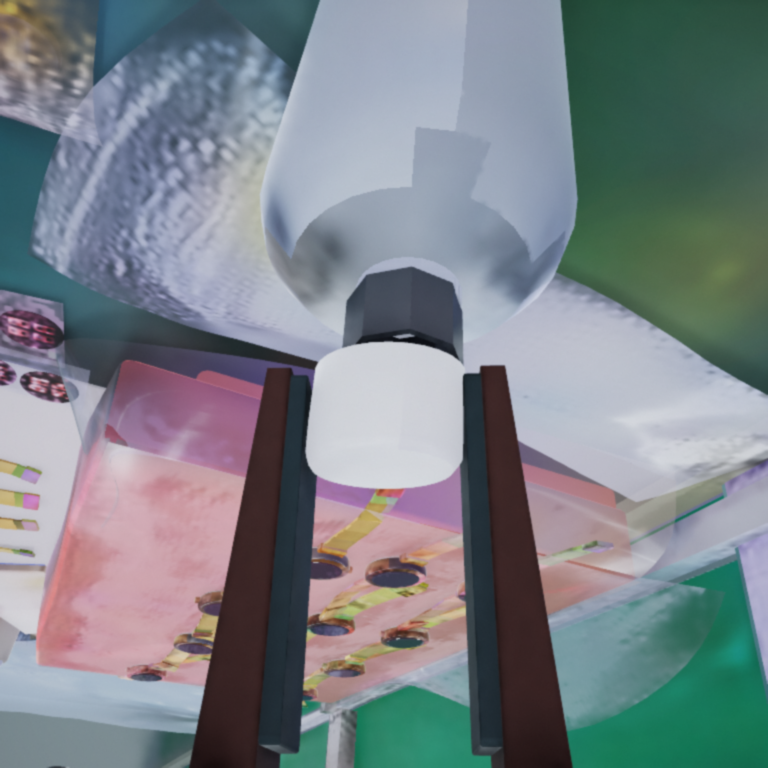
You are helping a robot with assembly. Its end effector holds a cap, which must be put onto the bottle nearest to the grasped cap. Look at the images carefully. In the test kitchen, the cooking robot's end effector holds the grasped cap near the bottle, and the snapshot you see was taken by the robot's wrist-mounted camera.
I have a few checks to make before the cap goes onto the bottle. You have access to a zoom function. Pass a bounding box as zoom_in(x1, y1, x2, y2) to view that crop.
zoom_in(320, 280, 550, 510)
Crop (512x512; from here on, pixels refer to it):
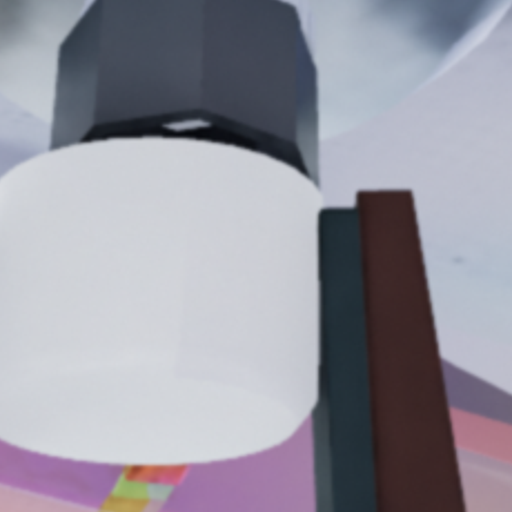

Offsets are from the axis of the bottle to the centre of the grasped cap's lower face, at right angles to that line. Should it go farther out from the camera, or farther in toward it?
Farther out from the camera, 2.1 mm.

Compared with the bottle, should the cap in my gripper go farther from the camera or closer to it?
It should go farther from the camera.

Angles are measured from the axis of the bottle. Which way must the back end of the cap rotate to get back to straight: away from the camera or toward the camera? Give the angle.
Toward the camera, 11.0°

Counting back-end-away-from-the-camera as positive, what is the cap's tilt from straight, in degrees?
11.0 degrees

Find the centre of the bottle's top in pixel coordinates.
(185, 192)

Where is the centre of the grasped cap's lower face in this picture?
(156, 210)

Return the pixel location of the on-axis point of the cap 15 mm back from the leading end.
(152, 382)

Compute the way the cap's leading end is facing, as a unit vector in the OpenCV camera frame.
[0.02, -0.92, 0.39]

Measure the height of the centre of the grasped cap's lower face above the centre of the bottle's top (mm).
3.5 mm

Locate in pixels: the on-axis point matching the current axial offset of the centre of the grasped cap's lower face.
(184, 225)

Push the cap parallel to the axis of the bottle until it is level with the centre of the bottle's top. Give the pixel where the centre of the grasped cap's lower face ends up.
(157, 177)

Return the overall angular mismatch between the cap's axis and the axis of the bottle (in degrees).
11.1°
